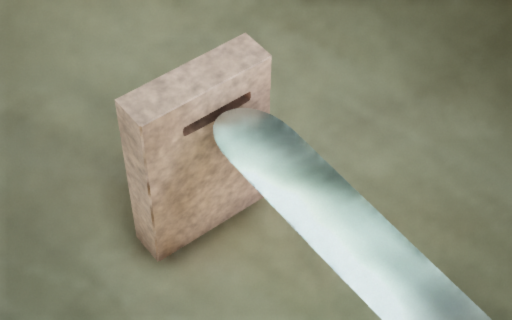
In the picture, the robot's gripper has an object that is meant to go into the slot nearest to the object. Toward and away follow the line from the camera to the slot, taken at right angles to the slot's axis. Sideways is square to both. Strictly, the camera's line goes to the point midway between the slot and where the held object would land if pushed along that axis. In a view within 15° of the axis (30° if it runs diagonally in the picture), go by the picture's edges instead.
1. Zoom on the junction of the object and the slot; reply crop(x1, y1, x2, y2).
crop(80, 20, 380, 320)
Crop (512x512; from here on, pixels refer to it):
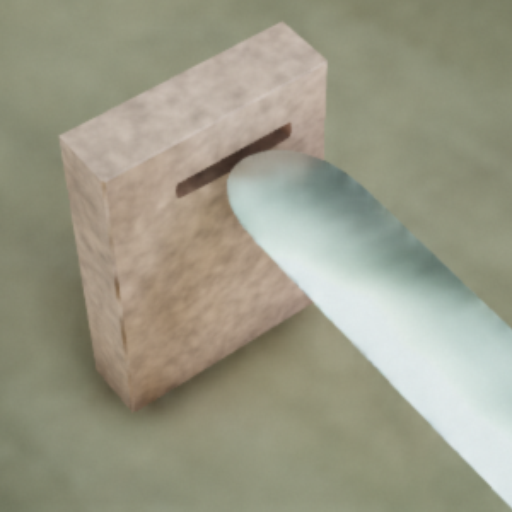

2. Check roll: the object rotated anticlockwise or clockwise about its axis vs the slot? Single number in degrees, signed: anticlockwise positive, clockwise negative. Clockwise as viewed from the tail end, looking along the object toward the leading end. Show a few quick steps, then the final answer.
Across its leading end, its midline runs from (228, 164) to (275, 146)
Matched to the slot, that would run from (228, 167) to (275, 142)
So it's rolled about 10° clockwise
So: -10

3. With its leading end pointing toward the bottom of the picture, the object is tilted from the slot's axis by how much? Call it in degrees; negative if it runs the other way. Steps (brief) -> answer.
Leading end at (252, 155)
50 mm back along its center line: (409, 313)
If it were straight, that would be at (413, 310)
The difference has a component of 4.8 px toward the bottom of the picture
At about 5.39 px/mm, that's 4.8 / 5.39 = 0.9 mm
Its tail end leans asin(0.9 / 50) = 1° that way, so its leading end points toward the top of the picture
So: -1
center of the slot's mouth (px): (234, 160)
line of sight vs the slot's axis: 56°
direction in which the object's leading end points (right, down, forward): [-0.60, -0.61, 0.51]
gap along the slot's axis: 2.9 mm
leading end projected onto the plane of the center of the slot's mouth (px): (243, 146)
